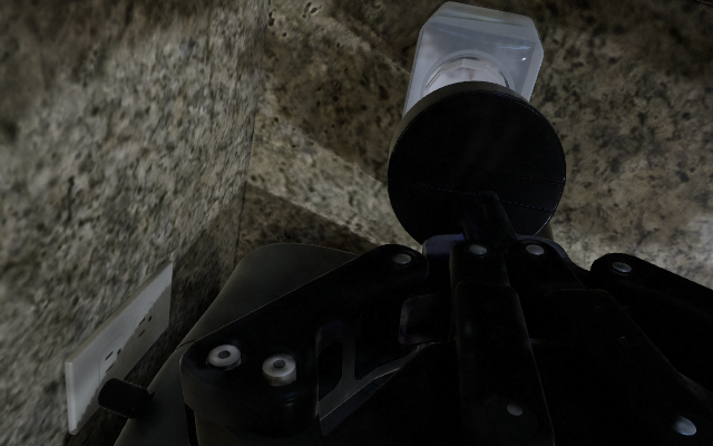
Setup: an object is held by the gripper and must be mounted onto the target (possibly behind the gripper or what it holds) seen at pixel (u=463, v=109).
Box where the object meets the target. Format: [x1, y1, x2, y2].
[303, 0, 713, 410]
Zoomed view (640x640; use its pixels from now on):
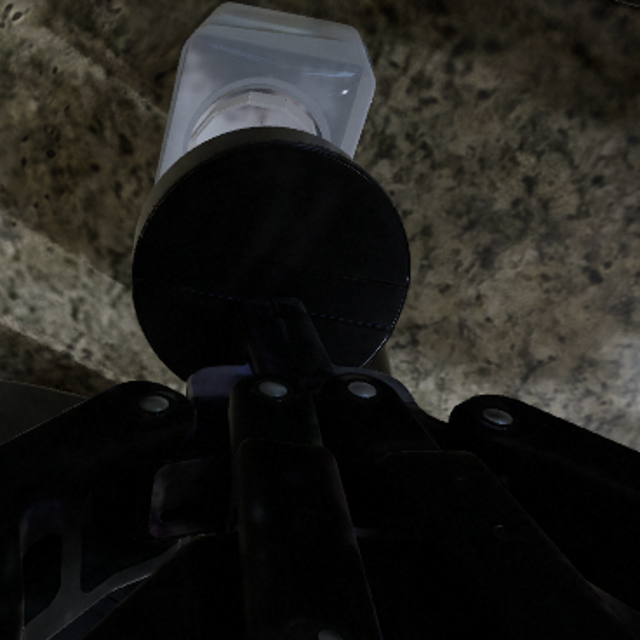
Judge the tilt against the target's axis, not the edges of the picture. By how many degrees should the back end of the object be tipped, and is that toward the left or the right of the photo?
9°, toward the left.
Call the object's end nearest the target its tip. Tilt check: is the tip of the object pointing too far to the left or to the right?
left
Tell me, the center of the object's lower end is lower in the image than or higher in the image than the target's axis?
higher
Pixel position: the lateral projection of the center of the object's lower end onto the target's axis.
[215, 313]
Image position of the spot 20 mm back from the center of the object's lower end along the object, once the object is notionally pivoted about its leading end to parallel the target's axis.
[251, 288]
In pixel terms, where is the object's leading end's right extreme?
[384, 258]
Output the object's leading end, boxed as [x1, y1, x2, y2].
[133, 125, 385, 365]
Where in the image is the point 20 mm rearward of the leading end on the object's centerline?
[268, 281]
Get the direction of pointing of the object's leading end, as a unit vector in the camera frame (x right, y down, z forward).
[0.08, -0.40, 0.91]
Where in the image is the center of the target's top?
[250, 170]
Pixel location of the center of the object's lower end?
[257, 252]
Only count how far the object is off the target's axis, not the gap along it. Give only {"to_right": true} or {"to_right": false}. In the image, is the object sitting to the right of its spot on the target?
{"to_right": true}
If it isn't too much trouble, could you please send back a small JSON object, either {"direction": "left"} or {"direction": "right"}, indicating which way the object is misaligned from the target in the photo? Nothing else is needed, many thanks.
{"direction": "right"}
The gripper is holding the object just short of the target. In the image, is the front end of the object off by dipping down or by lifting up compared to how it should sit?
down
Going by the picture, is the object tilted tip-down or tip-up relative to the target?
tip-down
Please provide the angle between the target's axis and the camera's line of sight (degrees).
16 deg
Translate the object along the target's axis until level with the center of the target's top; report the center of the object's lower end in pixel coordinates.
[278, 127]
